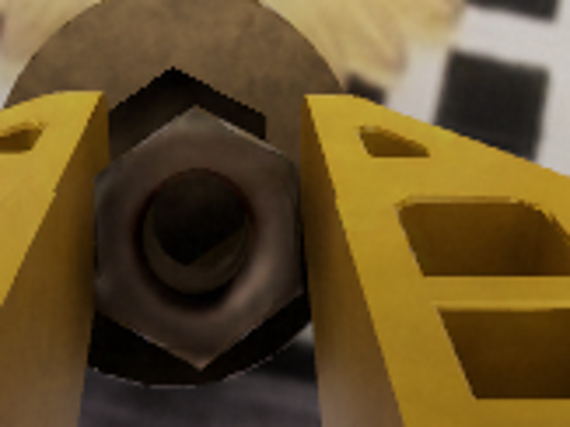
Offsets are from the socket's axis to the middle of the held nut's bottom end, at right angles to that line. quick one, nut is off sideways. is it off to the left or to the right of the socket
to the right
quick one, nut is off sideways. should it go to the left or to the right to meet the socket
to the left
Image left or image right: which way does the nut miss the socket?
Image right
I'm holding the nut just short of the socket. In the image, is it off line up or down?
down
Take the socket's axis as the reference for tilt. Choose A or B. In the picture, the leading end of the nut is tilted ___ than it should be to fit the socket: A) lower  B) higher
A
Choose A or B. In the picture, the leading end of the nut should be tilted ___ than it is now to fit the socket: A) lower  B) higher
B
